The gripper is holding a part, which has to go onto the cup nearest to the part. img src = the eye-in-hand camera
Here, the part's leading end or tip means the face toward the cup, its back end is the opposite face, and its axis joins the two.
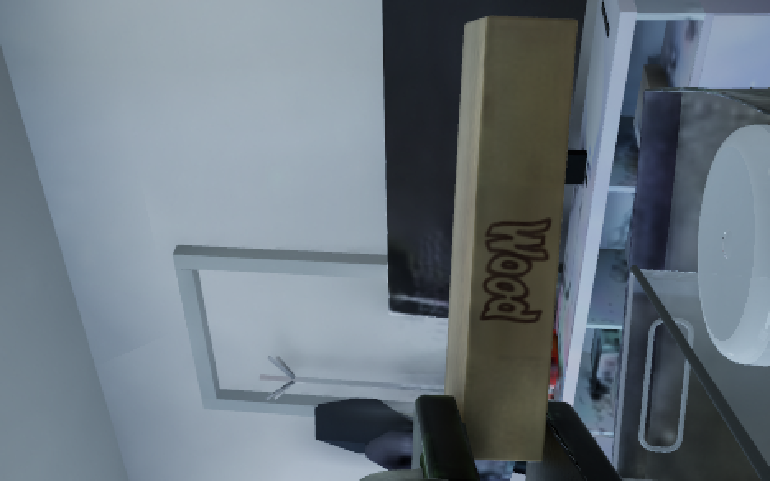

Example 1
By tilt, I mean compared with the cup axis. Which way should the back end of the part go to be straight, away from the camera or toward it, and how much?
Away from the camera, 9 degrees.

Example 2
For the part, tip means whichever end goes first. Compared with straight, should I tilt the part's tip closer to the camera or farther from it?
Closer to the camera.

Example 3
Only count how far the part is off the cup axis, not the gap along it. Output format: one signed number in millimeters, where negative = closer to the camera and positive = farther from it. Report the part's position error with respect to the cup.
-13.4
